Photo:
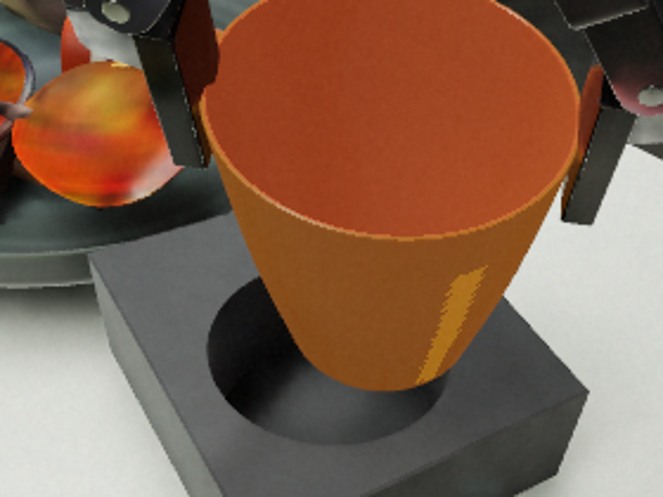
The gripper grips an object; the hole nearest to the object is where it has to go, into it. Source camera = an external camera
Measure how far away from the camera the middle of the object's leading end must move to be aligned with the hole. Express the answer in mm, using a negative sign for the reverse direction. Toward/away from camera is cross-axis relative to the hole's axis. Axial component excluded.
-5.0
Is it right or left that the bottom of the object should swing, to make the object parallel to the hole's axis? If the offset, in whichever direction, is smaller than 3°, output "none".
none
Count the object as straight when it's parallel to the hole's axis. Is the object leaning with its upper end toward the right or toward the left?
Its upper end is leaning toward the left.
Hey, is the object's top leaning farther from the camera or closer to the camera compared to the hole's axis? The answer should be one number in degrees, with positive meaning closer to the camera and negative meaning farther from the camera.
9
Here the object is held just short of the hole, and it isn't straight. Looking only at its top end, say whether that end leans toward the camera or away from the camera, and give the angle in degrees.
Toward the camera, 9°
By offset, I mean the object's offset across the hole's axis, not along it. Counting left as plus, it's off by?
-13.2 mm
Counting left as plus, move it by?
13.2 mm
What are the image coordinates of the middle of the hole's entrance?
(332, 345)
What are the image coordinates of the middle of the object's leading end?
(381, 314)
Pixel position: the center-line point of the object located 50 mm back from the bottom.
(389, 190)
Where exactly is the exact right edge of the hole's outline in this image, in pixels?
(453, 355)
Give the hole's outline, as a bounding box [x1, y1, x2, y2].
[207, 262, 452, 445]
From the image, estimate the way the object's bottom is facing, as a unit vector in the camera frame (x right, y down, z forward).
[-0.09, 0.51, 0.85]
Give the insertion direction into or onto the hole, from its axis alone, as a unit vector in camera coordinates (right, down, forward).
[-0.13, 0.64, 0.76]
